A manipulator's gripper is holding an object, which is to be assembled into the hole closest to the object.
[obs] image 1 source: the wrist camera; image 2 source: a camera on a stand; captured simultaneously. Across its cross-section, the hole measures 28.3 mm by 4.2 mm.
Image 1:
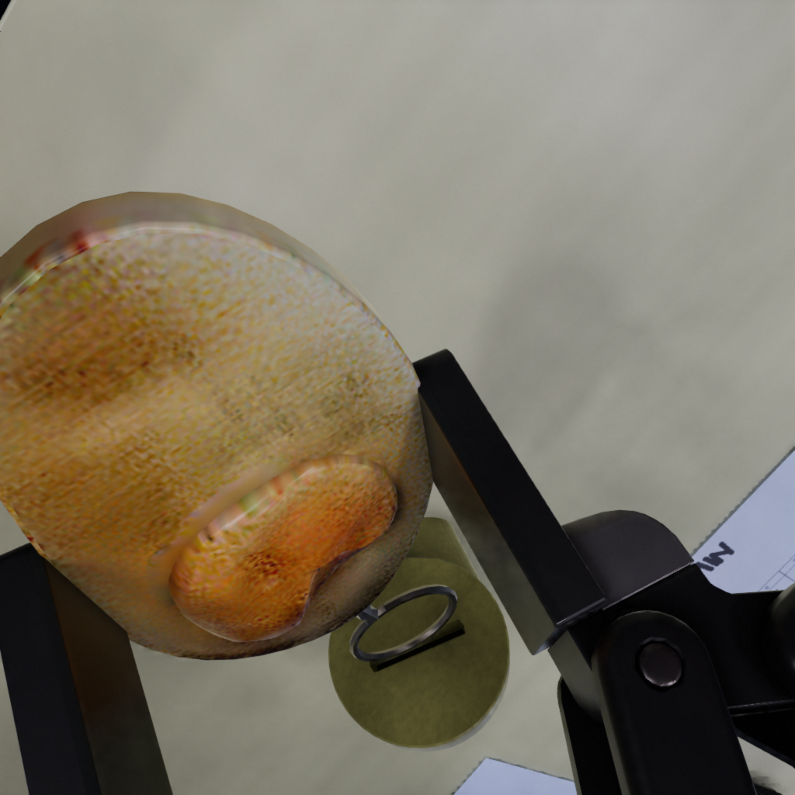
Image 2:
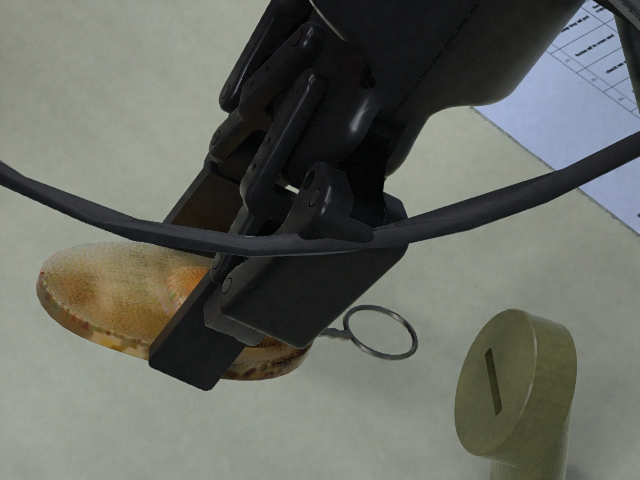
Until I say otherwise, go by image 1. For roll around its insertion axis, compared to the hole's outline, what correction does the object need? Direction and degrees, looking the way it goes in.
Clockwise 6°
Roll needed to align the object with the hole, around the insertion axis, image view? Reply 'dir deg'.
cw 6
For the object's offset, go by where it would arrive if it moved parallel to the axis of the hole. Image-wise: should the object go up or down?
Up
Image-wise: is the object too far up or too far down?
Too far down
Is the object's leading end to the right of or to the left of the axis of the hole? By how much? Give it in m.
Right, 0.0036 m
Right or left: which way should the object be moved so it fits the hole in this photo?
left
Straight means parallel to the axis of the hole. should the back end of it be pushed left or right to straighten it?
right
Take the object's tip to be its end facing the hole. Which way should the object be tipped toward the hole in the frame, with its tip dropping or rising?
rising
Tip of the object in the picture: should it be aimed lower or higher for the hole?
higher
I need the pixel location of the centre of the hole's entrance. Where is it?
(417, 645)
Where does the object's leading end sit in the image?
(415, 643)
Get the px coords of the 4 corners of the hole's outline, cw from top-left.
(367, 658), (460, 618), (467, 632), (372, 673)
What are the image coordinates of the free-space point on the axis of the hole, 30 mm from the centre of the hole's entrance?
(402, 621)
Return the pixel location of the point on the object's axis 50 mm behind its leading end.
(362, 549)
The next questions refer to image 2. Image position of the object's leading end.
(417, 339)
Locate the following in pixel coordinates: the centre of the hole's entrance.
(493, 381)
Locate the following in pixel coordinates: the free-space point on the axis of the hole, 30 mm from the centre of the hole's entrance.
(415, 357)
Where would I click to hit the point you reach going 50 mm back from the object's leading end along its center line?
(272, 312)
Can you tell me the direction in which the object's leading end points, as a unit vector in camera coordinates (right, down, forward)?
[0.94, 0.18, 0.30]
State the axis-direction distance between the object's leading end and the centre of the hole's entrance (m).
0.0329 m
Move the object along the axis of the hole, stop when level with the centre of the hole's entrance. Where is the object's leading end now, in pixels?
(503, 366)
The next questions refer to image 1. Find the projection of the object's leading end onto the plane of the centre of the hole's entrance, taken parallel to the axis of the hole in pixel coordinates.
(430, 667)
